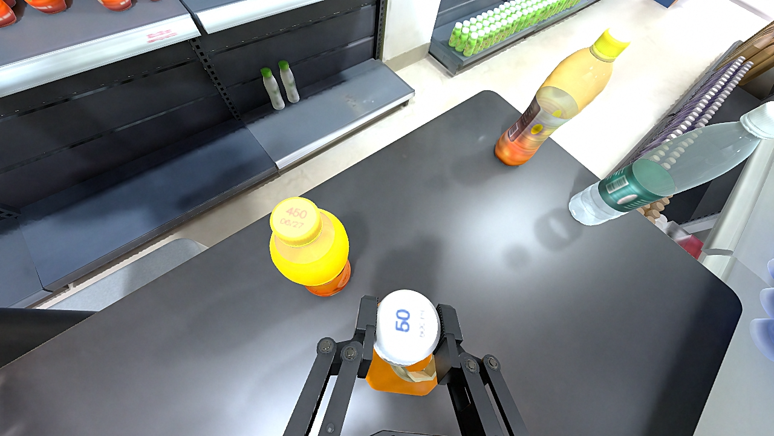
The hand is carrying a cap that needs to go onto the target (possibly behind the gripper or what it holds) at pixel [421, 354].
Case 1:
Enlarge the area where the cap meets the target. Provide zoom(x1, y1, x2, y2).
zoom(310, 250, 470, 410)
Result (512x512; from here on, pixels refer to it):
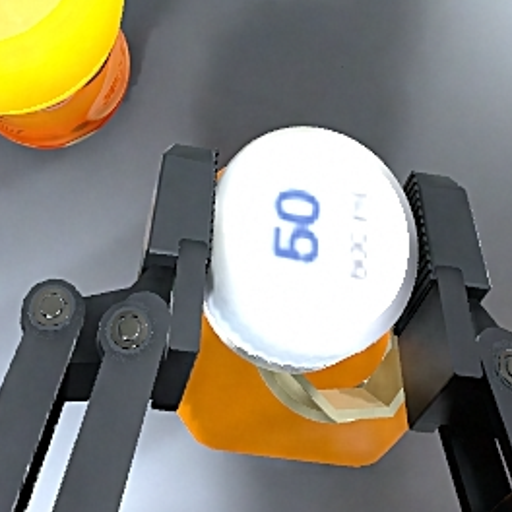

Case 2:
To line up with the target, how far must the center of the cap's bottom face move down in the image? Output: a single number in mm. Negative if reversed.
12.0

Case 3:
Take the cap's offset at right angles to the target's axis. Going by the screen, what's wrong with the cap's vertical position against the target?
It's high

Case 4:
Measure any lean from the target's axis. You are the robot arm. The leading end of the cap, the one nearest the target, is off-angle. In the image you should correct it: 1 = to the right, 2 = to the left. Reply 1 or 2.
1

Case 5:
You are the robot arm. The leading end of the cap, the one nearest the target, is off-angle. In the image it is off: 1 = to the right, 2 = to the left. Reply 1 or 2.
2

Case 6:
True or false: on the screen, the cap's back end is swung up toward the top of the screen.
True

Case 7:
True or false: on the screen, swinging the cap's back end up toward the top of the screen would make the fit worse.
True

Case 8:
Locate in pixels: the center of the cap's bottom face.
(288, 260)

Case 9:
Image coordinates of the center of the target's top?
(356, 334)

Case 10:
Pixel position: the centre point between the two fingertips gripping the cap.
(303, 182)

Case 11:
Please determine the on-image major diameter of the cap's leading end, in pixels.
213 px

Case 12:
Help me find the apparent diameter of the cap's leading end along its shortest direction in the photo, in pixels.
188 px

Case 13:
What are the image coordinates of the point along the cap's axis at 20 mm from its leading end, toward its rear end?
(316, 230)

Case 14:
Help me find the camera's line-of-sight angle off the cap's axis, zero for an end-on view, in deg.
17 deg

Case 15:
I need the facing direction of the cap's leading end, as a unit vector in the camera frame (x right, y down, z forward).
[-0.16, 0.59, 0.79]

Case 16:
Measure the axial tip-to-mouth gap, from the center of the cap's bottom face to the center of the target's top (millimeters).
9.4 mm

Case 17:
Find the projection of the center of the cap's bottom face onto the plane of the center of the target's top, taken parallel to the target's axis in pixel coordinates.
(279, 258)

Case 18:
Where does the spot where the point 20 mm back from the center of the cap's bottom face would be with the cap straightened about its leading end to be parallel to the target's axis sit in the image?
(311, 265)

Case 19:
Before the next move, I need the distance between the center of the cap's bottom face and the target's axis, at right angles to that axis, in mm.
18.0 mm
